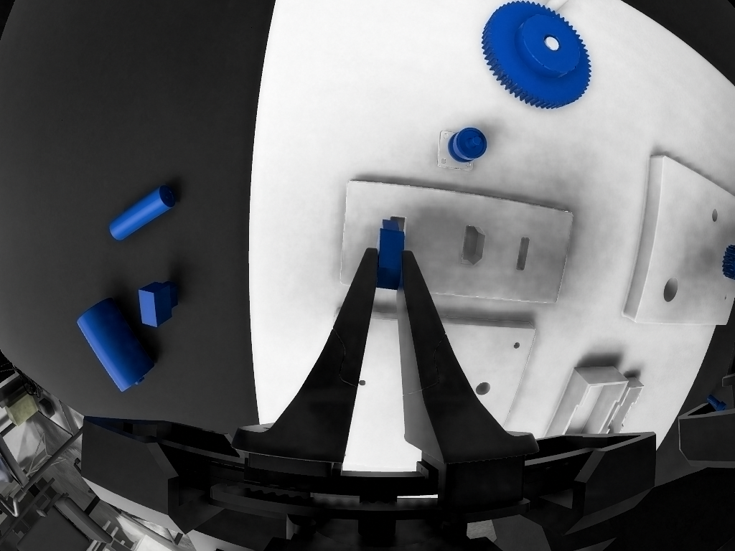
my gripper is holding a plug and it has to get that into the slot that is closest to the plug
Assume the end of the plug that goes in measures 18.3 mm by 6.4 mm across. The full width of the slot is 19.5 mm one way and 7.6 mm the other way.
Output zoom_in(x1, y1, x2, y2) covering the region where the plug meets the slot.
zoom_in(330, 200, 430, 300)
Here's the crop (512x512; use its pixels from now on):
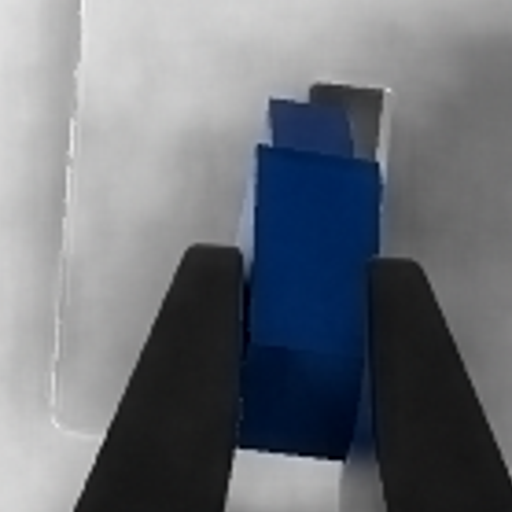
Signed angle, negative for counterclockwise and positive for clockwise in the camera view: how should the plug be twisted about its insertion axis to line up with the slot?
-4°
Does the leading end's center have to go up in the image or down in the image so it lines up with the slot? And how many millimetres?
Down, 1.4 mm
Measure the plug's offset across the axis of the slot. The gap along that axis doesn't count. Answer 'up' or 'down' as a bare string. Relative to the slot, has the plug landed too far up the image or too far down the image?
up
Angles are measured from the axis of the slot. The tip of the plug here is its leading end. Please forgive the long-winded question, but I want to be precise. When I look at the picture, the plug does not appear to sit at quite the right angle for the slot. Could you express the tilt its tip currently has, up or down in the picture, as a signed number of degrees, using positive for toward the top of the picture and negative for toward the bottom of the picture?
+25°
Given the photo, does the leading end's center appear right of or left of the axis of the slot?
Left
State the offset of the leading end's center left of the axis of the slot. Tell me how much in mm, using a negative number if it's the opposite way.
5.1
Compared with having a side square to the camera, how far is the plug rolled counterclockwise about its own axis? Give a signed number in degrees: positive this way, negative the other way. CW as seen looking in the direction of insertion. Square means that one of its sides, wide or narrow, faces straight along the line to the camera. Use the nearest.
-13
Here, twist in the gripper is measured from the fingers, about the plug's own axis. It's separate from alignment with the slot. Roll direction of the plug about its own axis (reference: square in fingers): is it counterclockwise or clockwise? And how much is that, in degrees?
Clockwise, 6 deg
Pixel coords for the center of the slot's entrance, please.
(341,192)
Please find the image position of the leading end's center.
(288,198)
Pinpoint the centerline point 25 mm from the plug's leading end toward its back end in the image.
(298,394)
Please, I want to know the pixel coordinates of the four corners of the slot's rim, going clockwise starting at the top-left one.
(310,81), (394,90), (370,301), (288,293)
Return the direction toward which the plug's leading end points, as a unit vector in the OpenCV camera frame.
[0.02, -0.64, 0.77]
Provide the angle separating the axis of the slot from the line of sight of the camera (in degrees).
9 deg
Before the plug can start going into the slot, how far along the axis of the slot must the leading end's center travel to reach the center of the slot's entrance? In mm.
Can't tell exactly when looking along the axis: roughly 0 to 16 mm. A side view would help.
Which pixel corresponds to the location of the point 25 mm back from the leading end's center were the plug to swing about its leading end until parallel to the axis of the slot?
(295,252)
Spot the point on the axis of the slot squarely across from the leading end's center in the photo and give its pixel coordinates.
(349,215)
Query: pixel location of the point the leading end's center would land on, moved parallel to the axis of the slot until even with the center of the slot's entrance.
(285,177)
